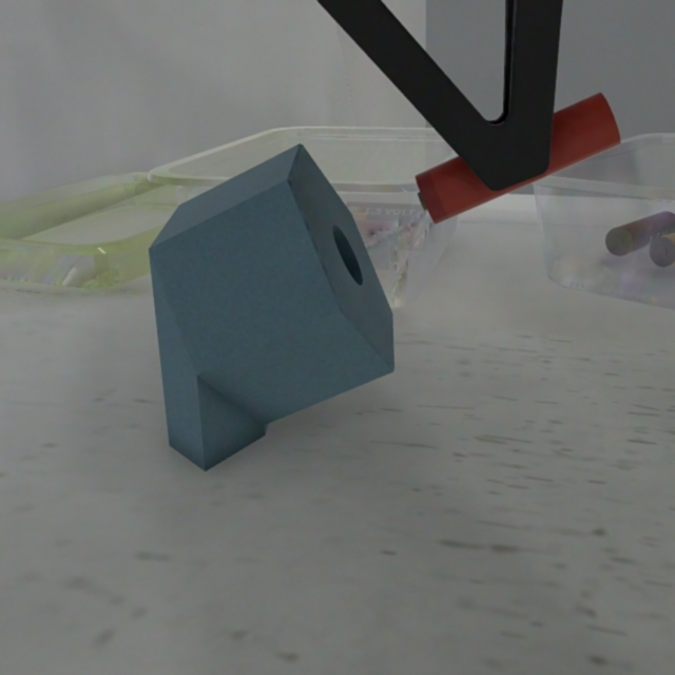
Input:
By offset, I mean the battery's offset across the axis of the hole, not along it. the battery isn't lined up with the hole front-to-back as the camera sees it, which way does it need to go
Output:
forward, toward the camera
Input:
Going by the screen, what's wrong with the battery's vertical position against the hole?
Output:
It's high
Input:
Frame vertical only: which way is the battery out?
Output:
Toward the top
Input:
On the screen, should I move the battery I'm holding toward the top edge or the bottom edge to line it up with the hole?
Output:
bottom
